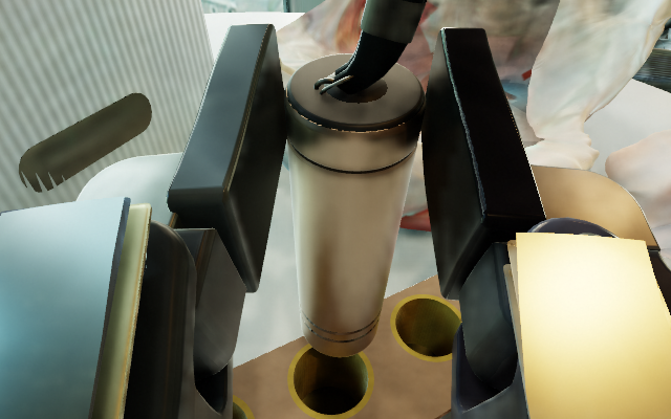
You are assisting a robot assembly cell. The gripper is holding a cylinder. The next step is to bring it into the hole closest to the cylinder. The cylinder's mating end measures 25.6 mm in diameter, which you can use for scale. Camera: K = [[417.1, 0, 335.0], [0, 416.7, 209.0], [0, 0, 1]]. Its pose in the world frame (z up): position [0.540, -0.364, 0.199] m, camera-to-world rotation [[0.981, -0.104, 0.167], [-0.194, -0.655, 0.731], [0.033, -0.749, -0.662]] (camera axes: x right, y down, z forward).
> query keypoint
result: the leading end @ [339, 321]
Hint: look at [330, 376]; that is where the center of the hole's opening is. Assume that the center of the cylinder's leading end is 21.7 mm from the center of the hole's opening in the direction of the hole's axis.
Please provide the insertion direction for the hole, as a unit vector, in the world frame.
[0.00, 0.00, -1.00]

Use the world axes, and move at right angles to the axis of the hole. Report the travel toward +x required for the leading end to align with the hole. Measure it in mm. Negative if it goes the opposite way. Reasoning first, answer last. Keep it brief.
Move to the right ≈ -1.6 mm, along [0.97, -0.25, 0.00]
Move away from the viewer ≈ -8.4 mm, along [0.25, 0.97, 0.00]
x: -1.6 × 0.97 + -8.4 × 0.25 = -3.7 mm
Answer: -3.7

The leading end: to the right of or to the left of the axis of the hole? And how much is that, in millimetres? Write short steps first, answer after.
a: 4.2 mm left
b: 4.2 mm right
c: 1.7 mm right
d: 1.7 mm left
Leading end at [339, 321], hole at [330, 376]
Gap along the axis ≈ 21.7 mm
Pushed straight in, it lands at [336, 354]
Its miss has a component of 4.6 px to the right
Scale that way ≈ 2.78 px/mm
Offset = 4.6 / 2.78 = 1.7 mm
Answer: c

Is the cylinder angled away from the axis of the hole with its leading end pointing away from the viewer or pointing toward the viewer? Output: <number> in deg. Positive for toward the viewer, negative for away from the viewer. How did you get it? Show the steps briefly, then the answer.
Leading end at [339, 321]
50 mm back along its center line: [345, 223]
If it were straight, that would be at [346, 208]
The difference has a component of 14.5 px toward the viewer
At about 2.7 px/mm, that's 14.5 / 2.7 = 5.4 mm
Its back end leans asin(5.4 / 50) = 6° that way, so its leading end points away from the viewer
Answer: -6

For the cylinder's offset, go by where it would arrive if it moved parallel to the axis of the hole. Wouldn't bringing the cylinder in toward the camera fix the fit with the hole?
Yes

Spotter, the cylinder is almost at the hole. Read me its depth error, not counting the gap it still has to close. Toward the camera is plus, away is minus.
-8.4 mm

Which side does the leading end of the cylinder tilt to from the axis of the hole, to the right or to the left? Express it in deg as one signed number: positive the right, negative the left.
0

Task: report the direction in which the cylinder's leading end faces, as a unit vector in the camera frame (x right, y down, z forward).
[-0.03, 0.67, 0.74]

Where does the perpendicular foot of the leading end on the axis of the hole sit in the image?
[332, 343]
